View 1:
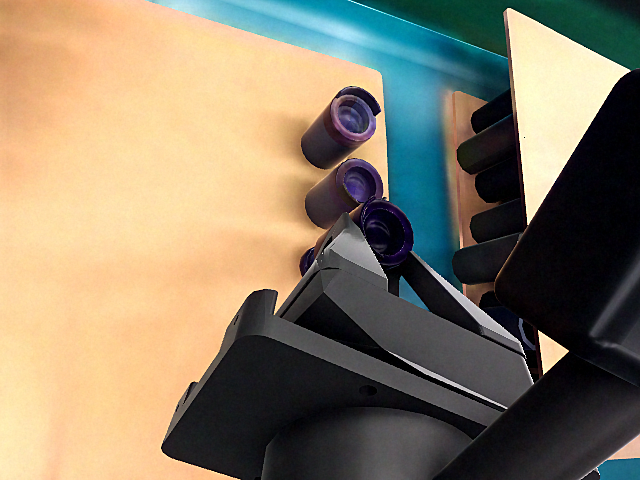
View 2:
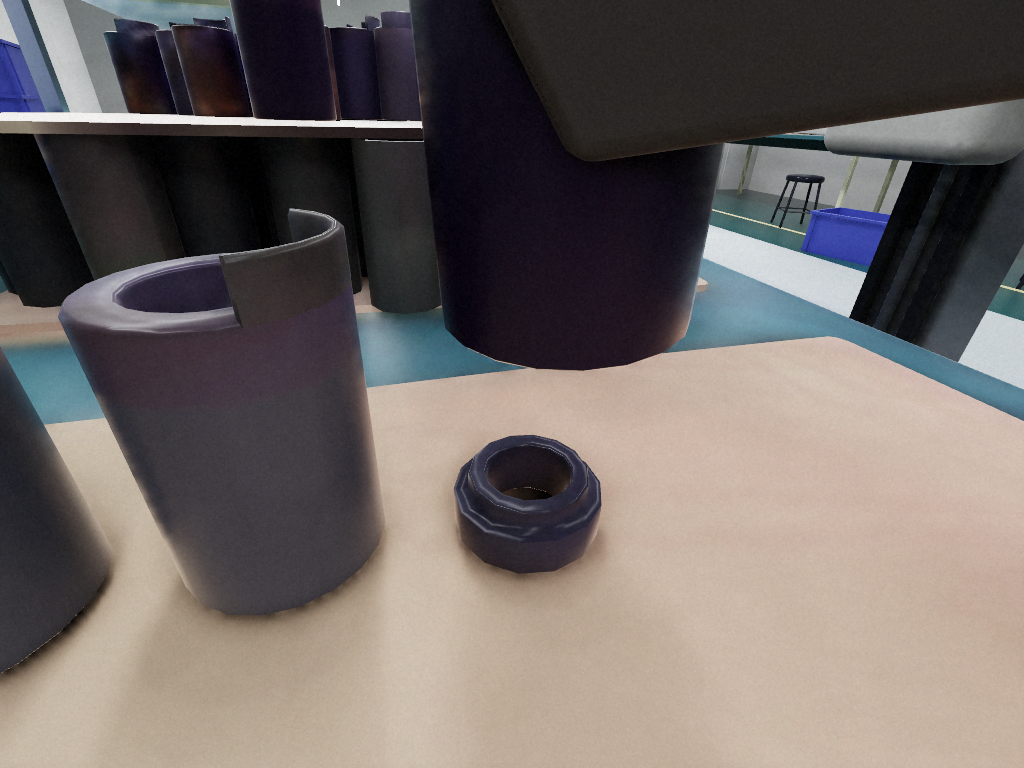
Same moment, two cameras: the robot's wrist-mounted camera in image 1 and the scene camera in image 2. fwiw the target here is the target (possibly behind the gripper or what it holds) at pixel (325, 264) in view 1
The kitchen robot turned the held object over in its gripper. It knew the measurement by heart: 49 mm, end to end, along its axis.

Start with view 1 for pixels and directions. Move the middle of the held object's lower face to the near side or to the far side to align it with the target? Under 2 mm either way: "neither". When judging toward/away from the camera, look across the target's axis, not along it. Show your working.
View 1: leading end at (340, 256), target at (325, 264)
View 2: leading end at (563, 313), target at (529, 468)
Let g be the gap along the axis, d the offset away from view 1's camera, and s the offset downward in view 1
s ≈ -0.9 mm
In view 1 it looks 8.7 mm out along the axis: 0.46 g + 0.89 d = 8.7
In view 2 it looks 19.8 mm out along the axis: 0.77 g + 0.46 d + 0.44 s = 19.8
Solving: g = 29.5 mm, d = -5.5 mm
So: far side
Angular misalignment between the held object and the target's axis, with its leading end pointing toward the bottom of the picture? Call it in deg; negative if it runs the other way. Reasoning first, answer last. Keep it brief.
Leading end at (340, 256)
30 mm back along its center line: (369, 240)
If it were straight, that would be at (371, 244)
The difference has a component of 4.6 px toward the top of the picture
At about 2.22 px/mm, that's 4.6 / 2.22 = 2.1 mm
Its back end leans asin(2.1 / 30) = 4° that way, so its leading end points toward the bottom of the picture
So: 4
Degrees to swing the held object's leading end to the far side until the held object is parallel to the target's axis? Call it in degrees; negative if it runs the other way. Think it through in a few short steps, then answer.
Leading end at (340, 256)
30 mm back along its center line: (369, 240)
If it were straight, that would be at (371, 244)
The difference has a component of 0.5 px to the near side
At about 1.84 px/mm, that's 0.5 / 1.84 = 0.3 mm
Its back end leans asin(0.3 / 30) = 1° that way, so its leading end points to the far side
So: -1
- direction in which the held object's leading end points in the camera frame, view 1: [-0.38, 0.28, 0.88]
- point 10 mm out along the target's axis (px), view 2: (532, 418)
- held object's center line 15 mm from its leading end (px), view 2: (568, 187)
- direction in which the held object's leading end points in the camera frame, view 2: [0.02, 0.84, 0.53]
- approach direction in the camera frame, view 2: [-0.03, 0.87, 0.49]
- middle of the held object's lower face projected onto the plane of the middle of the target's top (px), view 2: (548, 488)
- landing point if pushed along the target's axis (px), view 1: (317, 266)
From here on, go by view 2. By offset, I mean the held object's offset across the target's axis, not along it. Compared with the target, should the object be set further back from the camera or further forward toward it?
Further back
